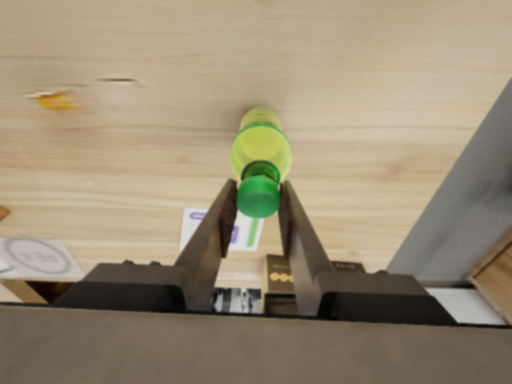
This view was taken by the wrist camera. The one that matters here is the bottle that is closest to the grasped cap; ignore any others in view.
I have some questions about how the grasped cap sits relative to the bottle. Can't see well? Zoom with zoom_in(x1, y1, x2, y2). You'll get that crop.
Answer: zoom_in(200, 140, 300, 240)
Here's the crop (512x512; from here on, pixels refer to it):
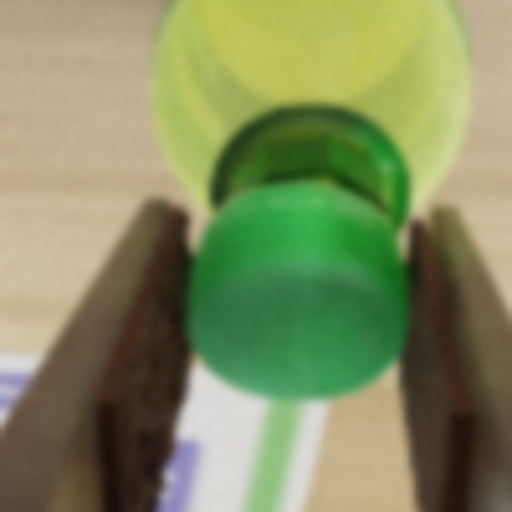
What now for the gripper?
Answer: Swing the grasped cap's back end 13° toward the camera, pivoting on its leading end. Move the grasped cap 1.6 mm right. Then slide it straight on.
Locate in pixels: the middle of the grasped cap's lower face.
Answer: [298, 259]
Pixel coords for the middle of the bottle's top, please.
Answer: [310, 241]
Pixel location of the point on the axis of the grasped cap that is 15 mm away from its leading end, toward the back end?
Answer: [296, 340]
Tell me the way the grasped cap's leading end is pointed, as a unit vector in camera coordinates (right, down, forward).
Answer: [0.03, -0.71, 0.70]
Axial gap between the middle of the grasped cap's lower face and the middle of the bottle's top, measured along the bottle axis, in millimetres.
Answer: 5.5 mm
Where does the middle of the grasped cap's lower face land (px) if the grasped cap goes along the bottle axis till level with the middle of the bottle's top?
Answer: [299, 240]
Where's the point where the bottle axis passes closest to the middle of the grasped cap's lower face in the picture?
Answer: [310, 260]
